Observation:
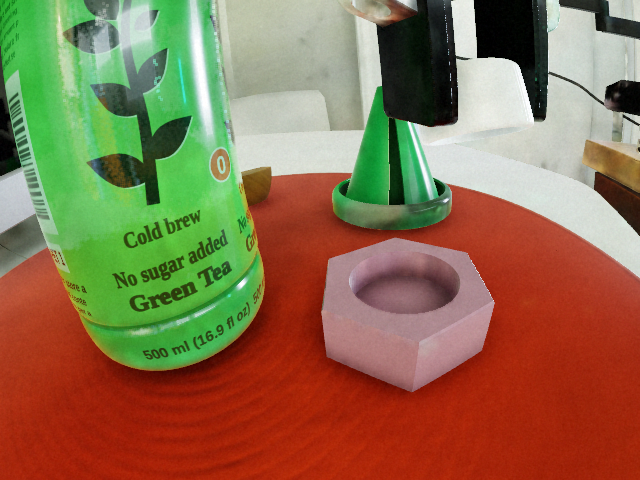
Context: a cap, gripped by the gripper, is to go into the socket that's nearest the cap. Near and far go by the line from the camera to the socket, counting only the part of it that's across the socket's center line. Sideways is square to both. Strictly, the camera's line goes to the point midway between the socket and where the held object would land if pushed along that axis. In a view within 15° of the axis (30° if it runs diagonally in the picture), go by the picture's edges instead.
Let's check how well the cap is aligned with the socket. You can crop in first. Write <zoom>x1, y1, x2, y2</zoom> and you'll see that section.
<zoom>250, 60, 620, 430</zoom>
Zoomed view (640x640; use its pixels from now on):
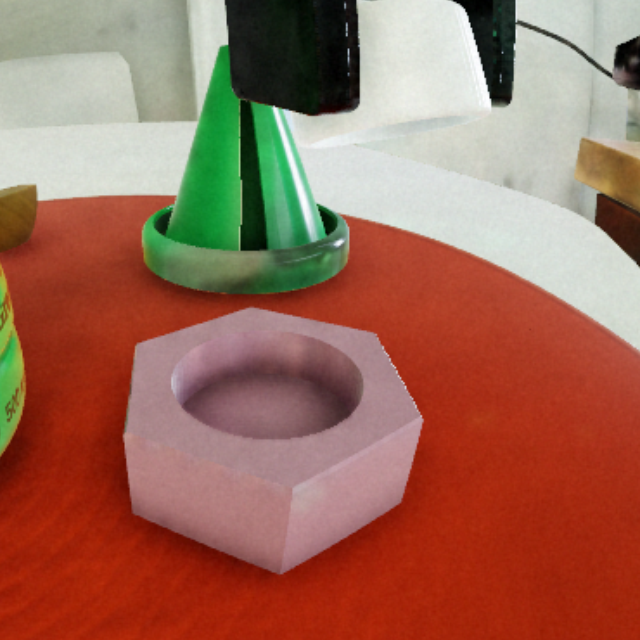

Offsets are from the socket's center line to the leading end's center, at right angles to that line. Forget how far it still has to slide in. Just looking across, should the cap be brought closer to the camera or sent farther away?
closer

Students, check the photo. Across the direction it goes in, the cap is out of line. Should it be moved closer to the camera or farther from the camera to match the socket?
Closer

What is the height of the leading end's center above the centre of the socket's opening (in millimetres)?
39.5 mm

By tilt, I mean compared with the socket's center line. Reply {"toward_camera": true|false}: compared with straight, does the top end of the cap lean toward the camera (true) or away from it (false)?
{"toward_camera": false}

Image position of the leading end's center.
(395, 131)

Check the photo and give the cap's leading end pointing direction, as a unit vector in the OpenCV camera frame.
[0.21, 0.97, 0.14]

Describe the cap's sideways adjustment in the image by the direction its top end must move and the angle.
Right, 13°

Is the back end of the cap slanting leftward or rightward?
It slants leftward.

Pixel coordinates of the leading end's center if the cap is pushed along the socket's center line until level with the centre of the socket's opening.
(375, 361)

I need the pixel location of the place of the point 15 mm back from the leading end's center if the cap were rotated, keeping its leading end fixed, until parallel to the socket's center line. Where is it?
(395, 30)

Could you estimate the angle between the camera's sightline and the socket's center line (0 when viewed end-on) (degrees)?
56°

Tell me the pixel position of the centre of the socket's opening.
(268, 377)
